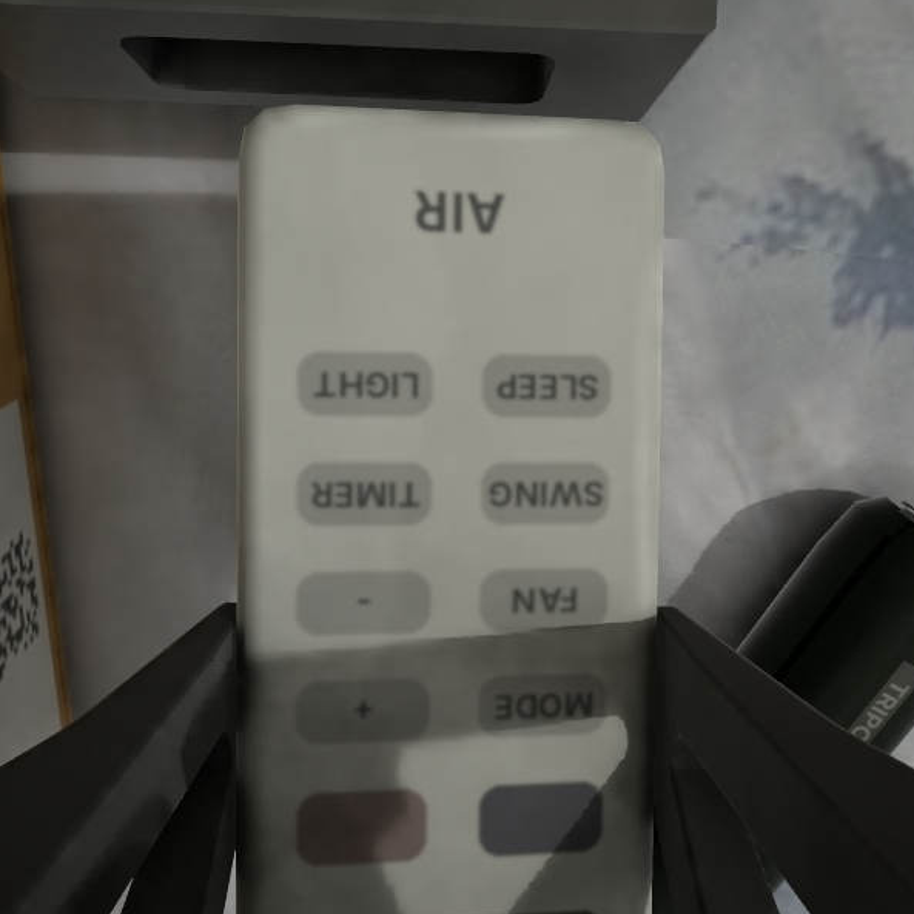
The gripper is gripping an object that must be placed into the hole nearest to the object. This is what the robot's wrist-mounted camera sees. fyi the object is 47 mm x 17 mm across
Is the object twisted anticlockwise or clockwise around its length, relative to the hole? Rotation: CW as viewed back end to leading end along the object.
Clockwise
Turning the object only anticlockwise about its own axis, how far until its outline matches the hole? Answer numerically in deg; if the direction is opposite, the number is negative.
7
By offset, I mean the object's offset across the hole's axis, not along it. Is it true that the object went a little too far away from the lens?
No
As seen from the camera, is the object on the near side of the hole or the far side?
near
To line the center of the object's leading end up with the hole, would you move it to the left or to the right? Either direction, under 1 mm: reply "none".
Left
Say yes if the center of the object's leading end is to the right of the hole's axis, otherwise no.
Yes
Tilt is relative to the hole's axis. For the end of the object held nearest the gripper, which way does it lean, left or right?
right
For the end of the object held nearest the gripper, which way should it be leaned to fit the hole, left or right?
left
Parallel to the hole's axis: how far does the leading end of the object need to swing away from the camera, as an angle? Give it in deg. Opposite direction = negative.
-1
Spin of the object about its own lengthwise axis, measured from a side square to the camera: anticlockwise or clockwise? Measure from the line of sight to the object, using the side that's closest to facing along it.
Clockwise
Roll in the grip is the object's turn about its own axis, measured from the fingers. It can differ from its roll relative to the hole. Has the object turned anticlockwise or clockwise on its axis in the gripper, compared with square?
Clockwise
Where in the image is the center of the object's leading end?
(450,126)
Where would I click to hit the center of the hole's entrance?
(343,73)
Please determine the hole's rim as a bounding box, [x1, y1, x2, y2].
[110, 34, 559, 105]
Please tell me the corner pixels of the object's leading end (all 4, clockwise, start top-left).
(253,95), (656,115), (611,152), (263,137)
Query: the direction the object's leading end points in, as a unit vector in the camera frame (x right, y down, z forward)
[0.01, -1.00, -0.03]
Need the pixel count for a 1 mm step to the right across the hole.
8.6
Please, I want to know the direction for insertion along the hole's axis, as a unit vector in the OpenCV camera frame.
[0.04, -1.00, -0.04]
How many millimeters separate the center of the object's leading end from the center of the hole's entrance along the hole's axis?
6 mm
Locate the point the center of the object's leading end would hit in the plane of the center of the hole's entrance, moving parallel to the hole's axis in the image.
(452,70)
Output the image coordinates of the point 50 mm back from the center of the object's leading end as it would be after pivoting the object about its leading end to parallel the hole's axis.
(434,557)
